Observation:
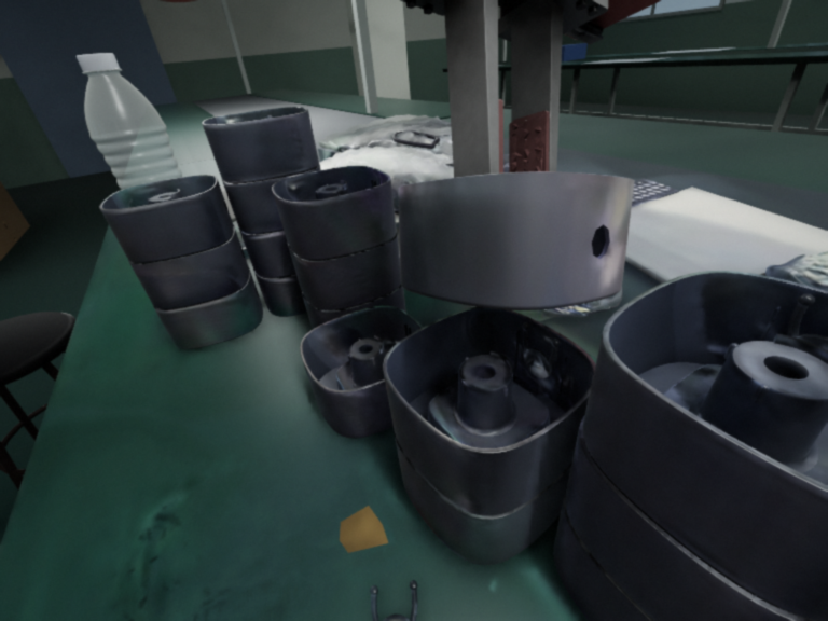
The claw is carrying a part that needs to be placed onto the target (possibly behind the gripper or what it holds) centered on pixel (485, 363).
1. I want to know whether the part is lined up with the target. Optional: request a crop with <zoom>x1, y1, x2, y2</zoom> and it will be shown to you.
<zoom>210, 90, 660, 540</zoom>
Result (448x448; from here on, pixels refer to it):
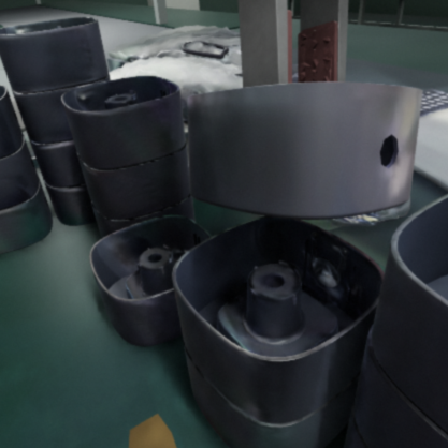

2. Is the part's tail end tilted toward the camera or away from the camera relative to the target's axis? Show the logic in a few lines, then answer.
If it were straight, the part would be seen about 59° from end-on
It's seen about 80° from end-on
Its tail end leans 80 - 59 = 21° away from the camera, so its leading end points toward the camera
So: away

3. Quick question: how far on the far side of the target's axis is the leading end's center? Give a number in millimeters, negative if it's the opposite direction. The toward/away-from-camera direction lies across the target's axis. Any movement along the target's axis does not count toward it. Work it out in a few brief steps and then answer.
Leading end at (293, 197), target at (274, 272)
Gap along the axis ≈ 28.3 mm
Pushed straight on, it lands at (291, 248)
Its miss has a component of 24.7 px away from the camera
Scale that way ≈ 1.39 px/mm
Offset = 24.7 / 1.39 = 17.8 mm
So: 17.8
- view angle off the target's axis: 49 degrees
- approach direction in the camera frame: [0.09, 0.83, 0.55]
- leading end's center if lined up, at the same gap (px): (275, 219)
